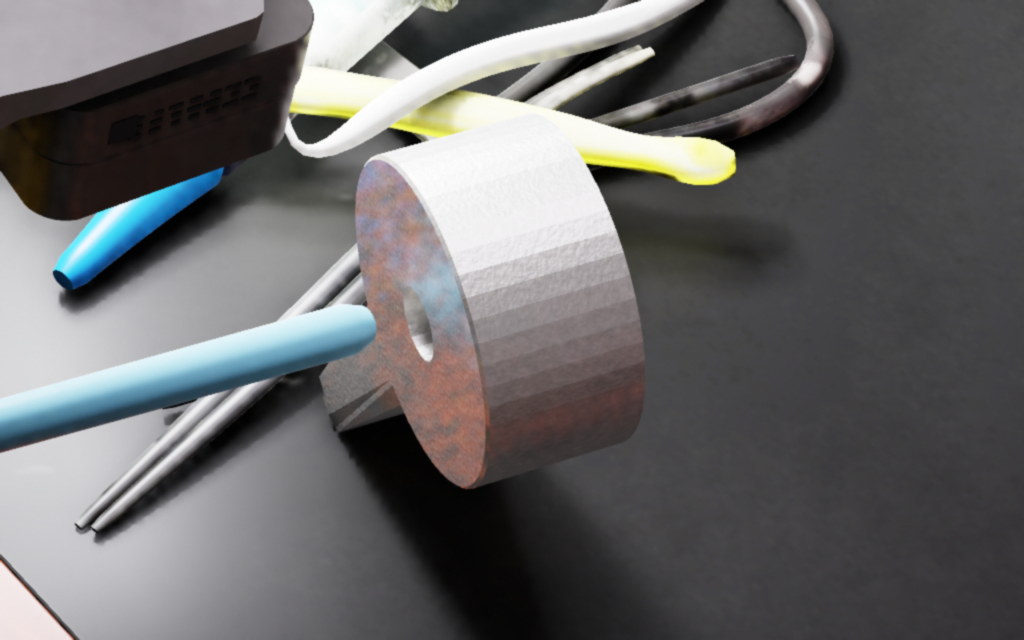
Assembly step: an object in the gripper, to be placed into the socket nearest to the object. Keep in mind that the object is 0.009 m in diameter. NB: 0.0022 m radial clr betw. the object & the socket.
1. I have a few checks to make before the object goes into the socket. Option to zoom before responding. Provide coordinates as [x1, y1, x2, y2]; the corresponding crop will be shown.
[160, 90, 530, 460]
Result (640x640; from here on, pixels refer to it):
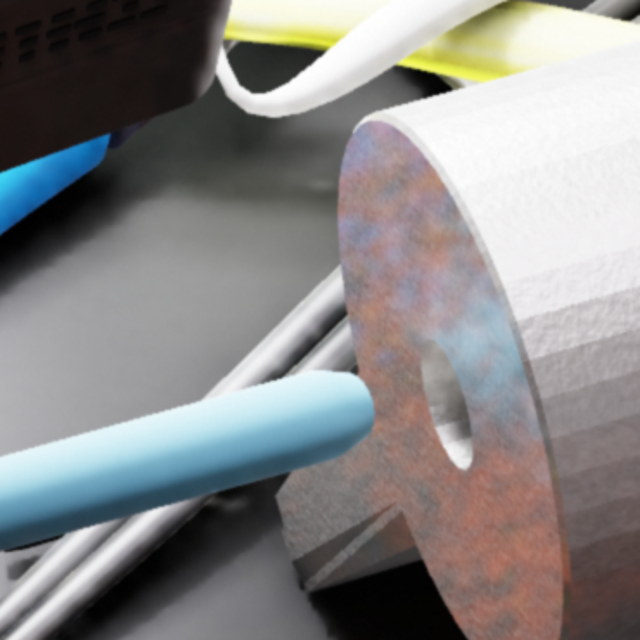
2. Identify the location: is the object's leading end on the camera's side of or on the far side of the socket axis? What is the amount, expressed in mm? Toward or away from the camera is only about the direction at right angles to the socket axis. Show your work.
Leading end at (353, 406), socket at (446, 404)
Gap along the axis ≈ 7.3 mm
Pushed straight in, it lands at (420, 387)
Its miss has a component of 20.2 px away from the camera
Scale that way ≈ 2.72 px/mm
Offset = 20.2 / 2.72 = 7.4 mm
So: Far side, 7.4 mm
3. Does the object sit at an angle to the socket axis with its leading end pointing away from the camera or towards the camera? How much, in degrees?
Away, 21 deg
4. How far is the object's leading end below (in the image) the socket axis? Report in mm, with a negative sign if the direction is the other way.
-2.4
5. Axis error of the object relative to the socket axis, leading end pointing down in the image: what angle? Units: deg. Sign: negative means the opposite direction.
0
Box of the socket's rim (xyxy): [421, 338, 472, 469]
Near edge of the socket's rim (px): (464, 399)
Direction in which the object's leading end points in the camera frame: [0.75, -0.21, 0.62]
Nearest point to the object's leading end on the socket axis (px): (378, 424)
